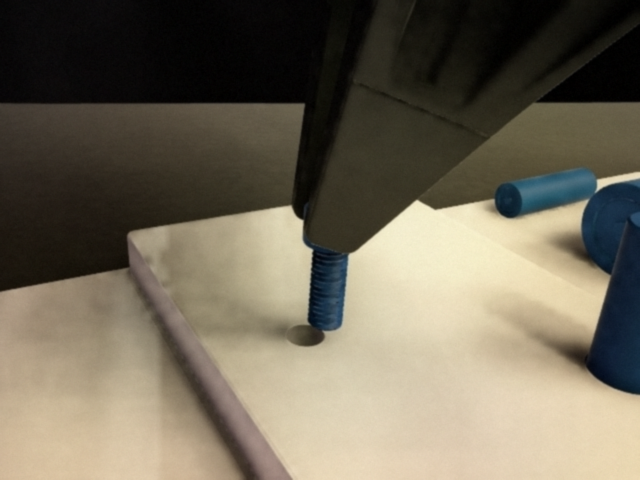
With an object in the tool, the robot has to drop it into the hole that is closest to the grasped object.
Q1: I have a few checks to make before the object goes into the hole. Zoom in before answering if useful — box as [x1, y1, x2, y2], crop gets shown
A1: [230, 190, 410, 370]
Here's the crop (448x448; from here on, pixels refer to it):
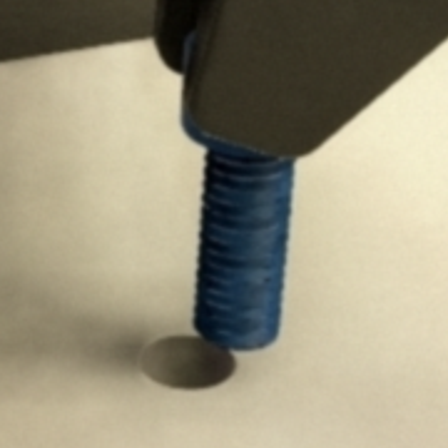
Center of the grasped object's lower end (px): (235, 329)
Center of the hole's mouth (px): (187, 360)
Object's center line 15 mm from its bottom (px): (247, 184)
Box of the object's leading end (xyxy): [192, 307, 279, 353]
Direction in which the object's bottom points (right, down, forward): [-0.07, 0.91, 0.40]
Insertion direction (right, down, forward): [-0.05, 0.91, 0.42]
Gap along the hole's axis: 5 mm
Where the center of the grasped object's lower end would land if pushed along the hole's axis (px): (233, 371)
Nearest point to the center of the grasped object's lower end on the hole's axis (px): (189, 319)
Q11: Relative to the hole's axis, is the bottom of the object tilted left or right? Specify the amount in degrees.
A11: Left, 1°
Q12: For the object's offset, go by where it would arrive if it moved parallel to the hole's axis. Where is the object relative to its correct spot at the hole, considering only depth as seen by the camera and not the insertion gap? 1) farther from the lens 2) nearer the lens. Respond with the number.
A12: 2
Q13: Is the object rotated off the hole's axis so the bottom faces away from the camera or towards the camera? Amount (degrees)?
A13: Towards, 1°
